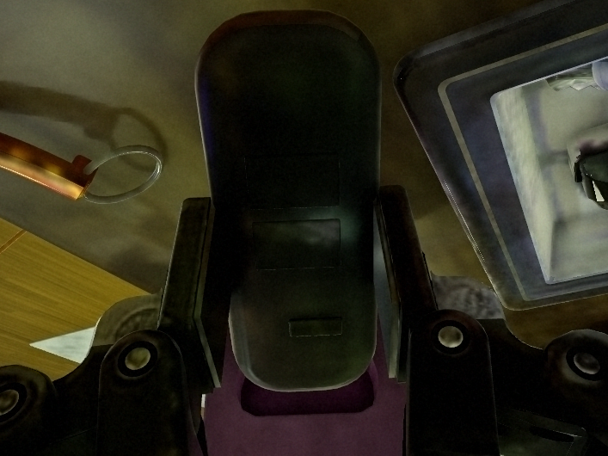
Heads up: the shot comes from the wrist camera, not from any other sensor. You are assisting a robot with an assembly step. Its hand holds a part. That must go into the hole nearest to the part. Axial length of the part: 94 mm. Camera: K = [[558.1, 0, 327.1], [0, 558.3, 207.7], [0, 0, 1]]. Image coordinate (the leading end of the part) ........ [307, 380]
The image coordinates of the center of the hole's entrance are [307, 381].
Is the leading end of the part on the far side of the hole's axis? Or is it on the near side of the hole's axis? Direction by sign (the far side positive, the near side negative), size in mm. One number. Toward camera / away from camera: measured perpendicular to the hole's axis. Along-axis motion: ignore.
-4.5
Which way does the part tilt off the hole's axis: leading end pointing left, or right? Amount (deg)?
3° right
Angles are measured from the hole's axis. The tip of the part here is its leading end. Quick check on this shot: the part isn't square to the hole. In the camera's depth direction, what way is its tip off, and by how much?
Toward the camera, 27°
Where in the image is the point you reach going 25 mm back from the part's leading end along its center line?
[302, 306]
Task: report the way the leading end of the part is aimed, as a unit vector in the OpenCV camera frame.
[0.03, 0.88, 0.48]
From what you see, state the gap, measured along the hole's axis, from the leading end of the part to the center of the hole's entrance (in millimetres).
16.1
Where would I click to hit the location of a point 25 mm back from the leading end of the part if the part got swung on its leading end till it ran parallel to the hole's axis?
[307, 348]
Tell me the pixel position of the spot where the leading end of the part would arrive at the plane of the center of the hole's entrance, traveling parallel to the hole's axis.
[307, 397]
